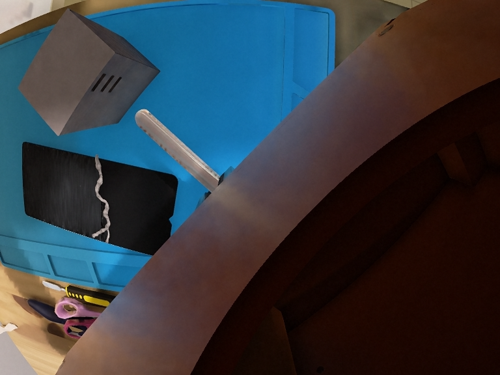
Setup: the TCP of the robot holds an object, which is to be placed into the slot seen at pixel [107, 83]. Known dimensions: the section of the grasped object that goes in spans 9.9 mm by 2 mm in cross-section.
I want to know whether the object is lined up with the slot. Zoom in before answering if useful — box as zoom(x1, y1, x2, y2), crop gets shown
zoom(70, 60, 170, 160)
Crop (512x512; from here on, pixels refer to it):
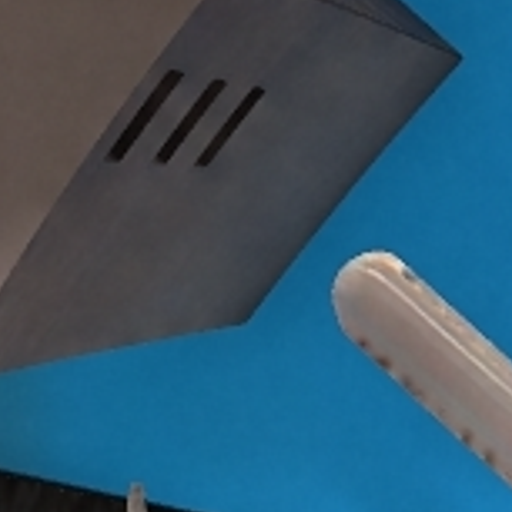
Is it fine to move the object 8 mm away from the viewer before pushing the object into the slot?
No. That move goes the wrong way. Shift the object 8 mm toward the viewer. Then slide it straight in.
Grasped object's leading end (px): [344, 267]
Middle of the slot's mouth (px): [188, 122]
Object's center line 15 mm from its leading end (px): [441, 356]
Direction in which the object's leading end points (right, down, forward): [-0.71, -0.66, -0.24]
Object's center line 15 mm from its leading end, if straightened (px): [440, 358]
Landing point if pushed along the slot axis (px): [210, 138]
